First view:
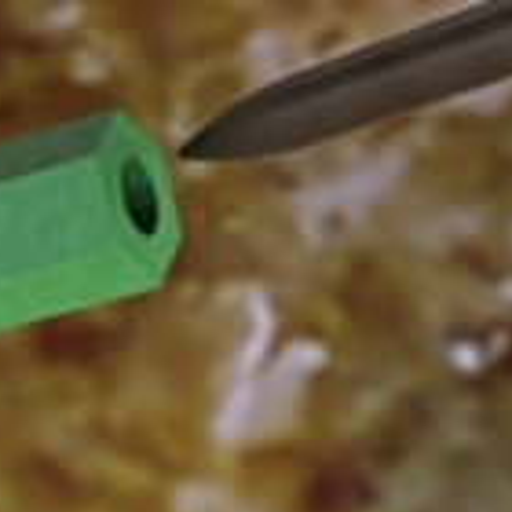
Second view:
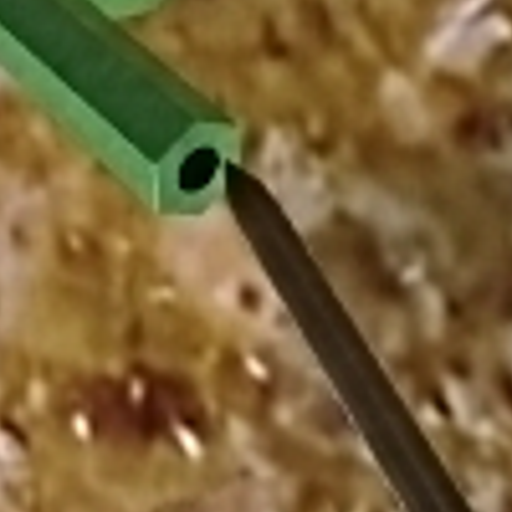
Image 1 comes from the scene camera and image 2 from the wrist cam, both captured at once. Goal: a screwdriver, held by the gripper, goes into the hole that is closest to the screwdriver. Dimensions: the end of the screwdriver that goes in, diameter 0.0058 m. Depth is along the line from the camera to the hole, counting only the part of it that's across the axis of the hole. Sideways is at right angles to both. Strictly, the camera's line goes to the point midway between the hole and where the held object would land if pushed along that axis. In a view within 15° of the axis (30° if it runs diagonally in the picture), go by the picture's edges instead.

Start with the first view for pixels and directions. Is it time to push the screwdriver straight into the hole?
No. Tilt the screwdriver's back end 2.8° down in the image and 15.6° away from the camera, pivoting on its leading end. Move the screwdriver 2 mm down in the image and 2 mm towards the camera. Then slide it straight in.
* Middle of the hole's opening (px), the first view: (139, 197)
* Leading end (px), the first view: (182, 154)
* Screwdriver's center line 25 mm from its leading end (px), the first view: (439, 60)
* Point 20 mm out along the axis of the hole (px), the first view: (375, 129)
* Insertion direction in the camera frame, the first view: [-0.82, 0.16, 0.55]
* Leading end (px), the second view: (226, 162)
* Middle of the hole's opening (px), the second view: (198, 169)
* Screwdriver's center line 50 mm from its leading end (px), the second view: (400, 449)
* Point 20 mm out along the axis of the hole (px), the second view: (299, 258)
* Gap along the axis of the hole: 4 mm
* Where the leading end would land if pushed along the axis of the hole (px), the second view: (209, 147)
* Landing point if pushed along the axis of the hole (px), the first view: (141, 166)
